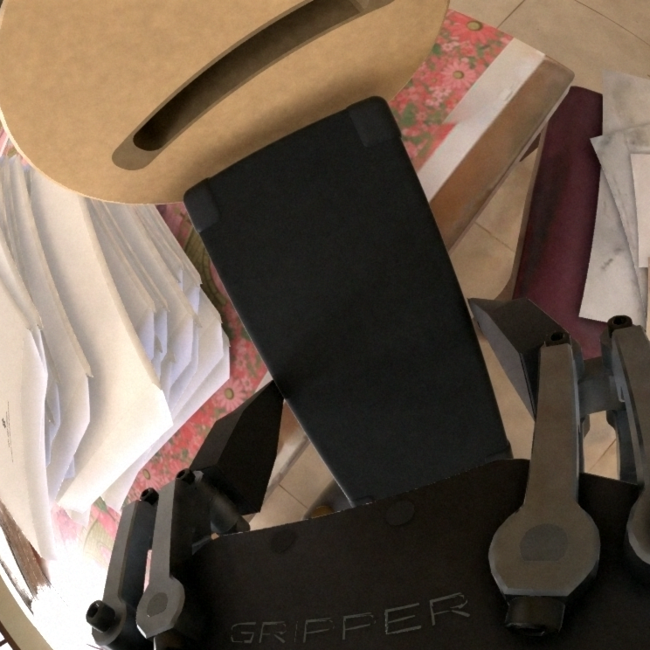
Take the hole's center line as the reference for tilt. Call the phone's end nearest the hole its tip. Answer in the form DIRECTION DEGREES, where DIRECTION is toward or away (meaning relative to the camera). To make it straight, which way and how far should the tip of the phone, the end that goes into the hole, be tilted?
away 21
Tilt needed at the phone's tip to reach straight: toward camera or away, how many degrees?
Away, 21°
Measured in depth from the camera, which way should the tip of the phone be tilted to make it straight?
Away from the camera
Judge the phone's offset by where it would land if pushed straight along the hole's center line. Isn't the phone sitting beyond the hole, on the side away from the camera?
Yes
